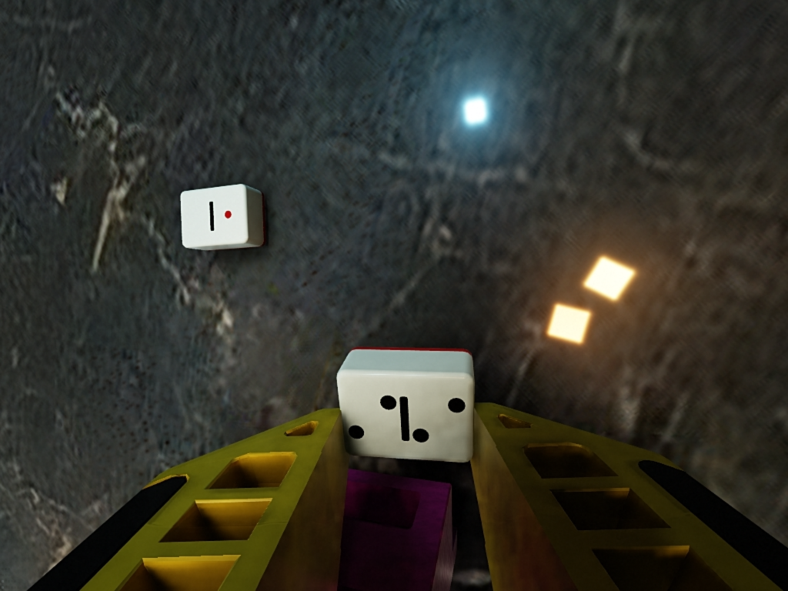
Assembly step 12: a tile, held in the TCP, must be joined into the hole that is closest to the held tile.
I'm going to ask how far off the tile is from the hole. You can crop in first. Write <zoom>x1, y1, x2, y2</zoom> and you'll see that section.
<zoom>210, 111, 690, 591</zoom>
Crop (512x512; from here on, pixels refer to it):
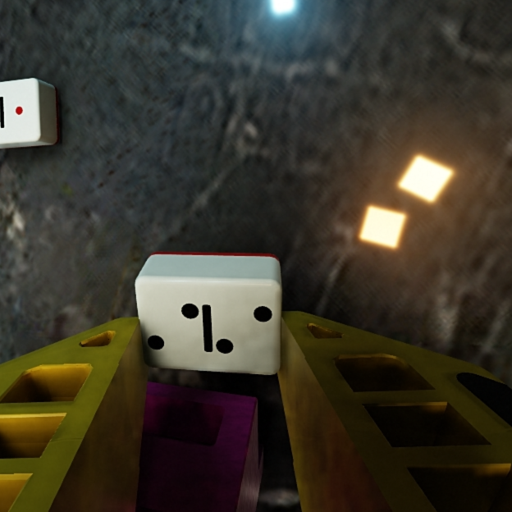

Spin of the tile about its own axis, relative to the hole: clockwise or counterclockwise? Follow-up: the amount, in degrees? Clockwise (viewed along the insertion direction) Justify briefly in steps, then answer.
Across its leading end, its midline runs from [150, 349] to [279, 356]
Matched to the hole, that would run from [152, 344] to [278, 361]
So it's rolled about 6° counterclockwise
Answer: counterclockwise, 6°

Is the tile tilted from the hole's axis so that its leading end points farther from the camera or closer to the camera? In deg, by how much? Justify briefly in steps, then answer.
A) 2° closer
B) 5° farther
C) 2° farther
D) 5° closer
Leading end at [213, 352]
20 mm back along its center line: [209, 272]
If it were straight, that would be at [210, 268]
The difference has a component of 3.2 px closer to the camera
At about 1.91 px/mm, that's 3.2 / 1.91 = 1.7 mm
Its tail end leans asin(1.7 / 20) = 5° that way, so its leading end points farther from the camera
Answer: B

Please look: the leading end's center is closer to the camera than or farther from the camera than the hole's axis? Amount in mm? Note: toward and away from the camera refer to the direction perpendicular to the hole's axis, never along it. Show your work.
Leading end at [213, 352], hole at [166, 416]
Gap along the axis ≈ 27.5 mm
Pushed straight in, it lands at [217, 456]
Its miss has a component of 43.6 px closer to the camera
Scale that way ≈ 3.07 px/mm
Offset = 43.6 / 3.07 = 14.2 mm
Answer: closer, 14.2 mm

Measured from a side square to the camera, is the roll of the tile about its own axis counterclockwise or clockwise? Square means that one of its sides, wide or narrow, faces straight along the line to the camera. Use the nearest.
clockwise

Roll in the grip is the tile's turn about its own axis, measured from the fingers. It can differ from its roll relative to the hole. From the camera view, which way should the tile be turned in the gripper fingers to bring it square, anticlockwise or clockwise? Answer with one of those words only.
anticlockwise

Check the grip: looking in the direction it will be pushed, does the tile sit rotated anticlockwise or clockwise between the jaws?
It sits rotated clockwise between the jaws.
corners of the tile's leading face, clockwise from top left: [157, 331], [278, 337], [280, 378], [142, 369]
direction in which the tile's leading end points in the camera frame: [0.05, 0.95, 0.30]
